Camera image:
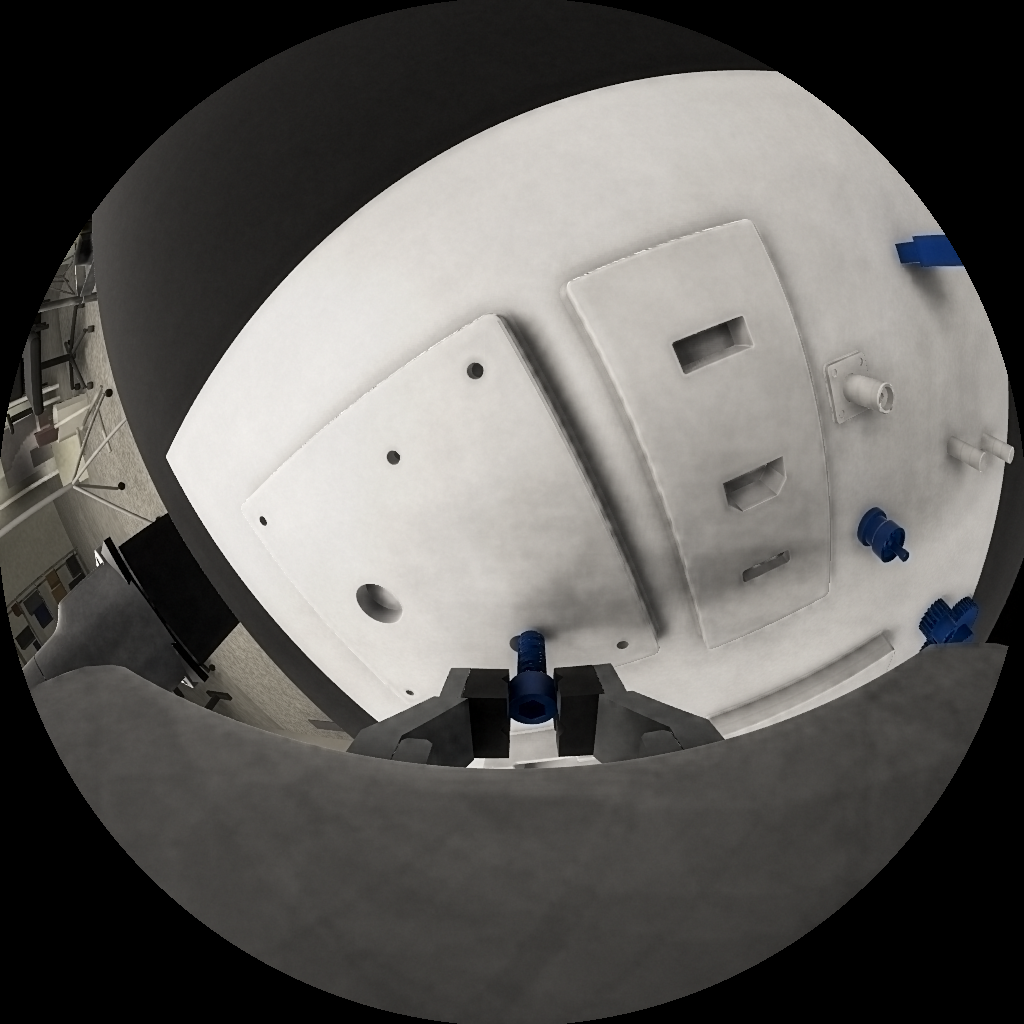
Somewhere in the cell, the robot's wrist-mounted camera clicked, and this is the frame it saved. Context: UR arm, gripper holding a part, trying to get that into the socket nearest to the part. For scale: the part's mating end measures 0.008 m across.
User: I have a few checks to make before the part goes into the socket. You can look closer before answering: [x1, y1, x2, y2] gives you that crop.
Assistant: [460, 620, 600, 760]
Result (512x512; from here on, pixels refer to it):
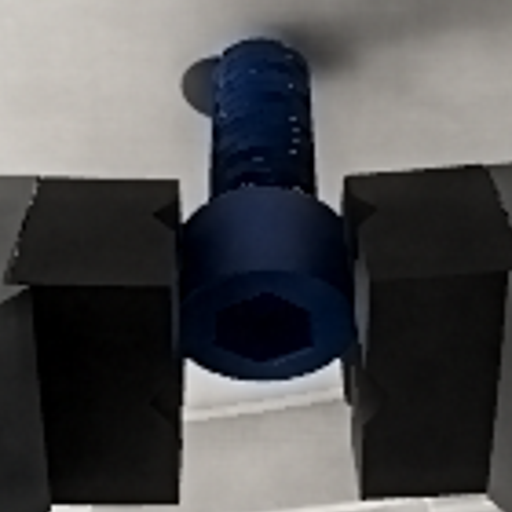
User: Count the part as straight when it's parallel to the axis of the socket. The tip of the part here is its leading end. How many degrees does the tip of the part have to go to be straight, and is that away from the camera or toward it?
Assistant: 9°, toward the camera
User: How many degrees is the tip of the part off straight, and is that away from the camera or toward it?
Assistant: 9°, away from the camera
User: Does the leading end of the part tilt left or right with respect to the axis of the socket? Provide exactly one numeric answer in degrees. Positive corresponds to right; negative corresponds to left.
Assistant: -5
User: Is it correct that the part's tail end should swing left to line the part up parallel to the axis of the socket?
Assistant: yes
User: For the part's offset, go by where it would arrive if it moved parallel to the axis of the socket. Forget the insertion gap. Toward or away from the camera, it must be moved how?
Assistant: Away from the camera
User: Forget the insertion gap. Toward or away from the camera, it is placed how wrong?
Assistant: Too much toward the camera
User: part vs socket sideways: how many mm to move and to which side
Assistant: 2 mm, left
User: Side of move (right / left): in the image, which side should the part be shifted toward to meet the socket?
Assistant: Left
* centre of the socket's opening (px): (232, 90)
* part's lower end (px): (261, 72)
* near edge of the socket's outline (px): (237, 57)
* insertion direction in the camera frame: [0.13, -0.44, 0.89]
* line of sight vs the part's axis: 39 deg
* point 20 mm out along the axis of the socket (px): (203, 275)
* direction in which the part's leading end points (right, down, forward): [0.03, -0.32, 0.95]
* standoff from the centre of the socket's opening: 3 mm
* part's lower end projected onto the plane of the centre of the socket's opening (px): (264, 50)
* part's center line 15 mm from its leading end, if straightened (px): (242, 213)
